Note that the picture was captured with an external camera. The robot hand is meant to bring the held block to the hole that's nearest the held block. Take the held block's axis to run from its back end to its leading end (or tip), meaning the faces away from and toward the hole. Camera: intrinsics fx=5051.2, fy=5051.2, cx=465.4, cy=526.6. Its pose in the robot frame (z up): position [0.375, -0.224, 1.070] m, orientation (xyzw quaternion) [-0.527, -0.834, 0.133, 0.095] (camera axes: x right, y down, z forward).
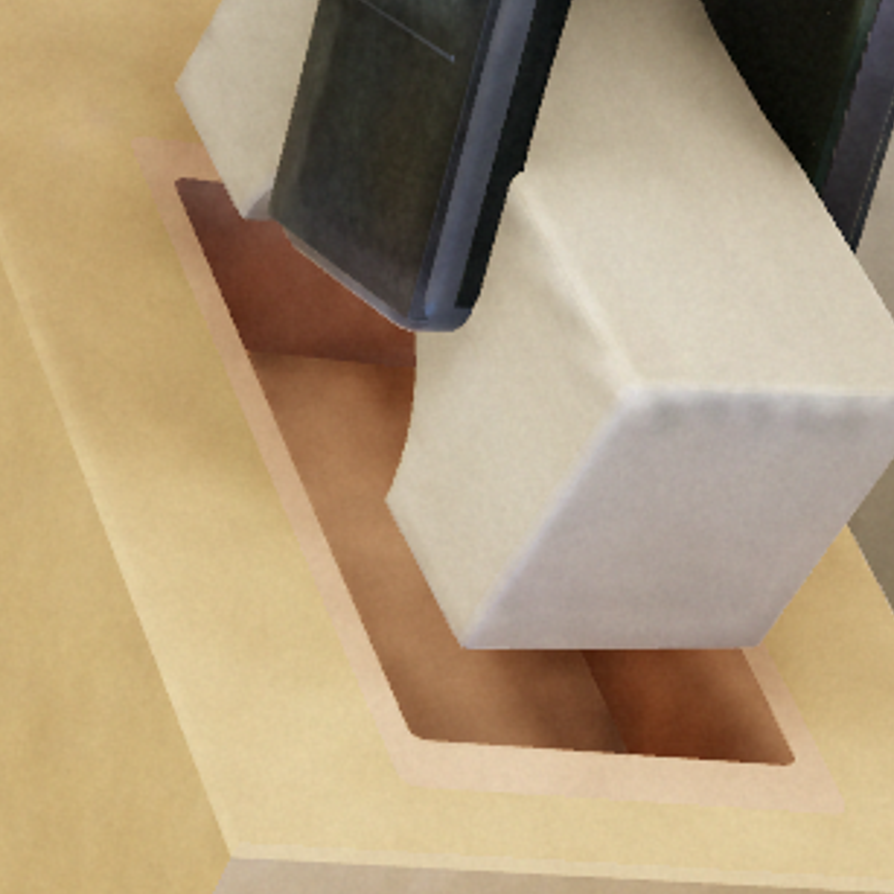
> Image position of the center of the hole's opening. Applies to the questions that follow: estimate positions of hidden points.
[474, 461]
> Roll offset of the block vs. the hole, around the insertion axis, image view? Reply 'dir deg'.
ccw 8
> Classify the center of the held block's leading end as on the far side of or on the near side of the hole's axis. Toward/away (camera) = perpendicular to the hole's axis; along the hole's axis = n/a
Far side
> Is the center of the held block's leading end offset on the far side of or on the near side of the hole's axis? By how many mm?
2 mm to the far side
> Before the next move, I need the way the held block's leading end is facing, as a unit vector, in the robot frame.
[0.58, -0.19, -0.79]
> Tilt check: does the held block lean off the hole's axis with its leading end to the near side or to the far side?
Far side
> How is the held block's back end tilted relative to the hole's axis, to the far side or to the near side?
Near side
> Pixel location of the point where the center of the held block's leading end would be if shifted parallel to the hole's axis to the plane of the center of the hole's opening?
[428, 421]
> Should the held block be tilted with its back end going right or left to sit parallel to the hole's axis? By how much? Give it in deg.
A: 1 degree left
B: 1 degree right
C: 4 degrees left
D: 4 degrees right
C
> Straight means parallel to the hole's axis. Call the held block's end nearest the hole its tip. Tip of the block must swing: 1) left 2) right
2
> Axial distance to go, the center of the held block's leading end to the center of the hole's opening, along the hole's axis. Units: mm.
6 mm
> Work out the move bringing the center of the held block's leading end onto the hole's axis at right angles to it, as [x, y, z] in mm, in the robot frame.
[1.7, 4.8, 0.6]
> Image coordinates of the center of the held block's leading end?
[458, 363]
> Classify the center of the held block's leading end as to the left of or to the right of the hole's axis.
Left
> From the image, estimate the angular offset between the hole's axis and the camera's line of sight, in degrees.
56
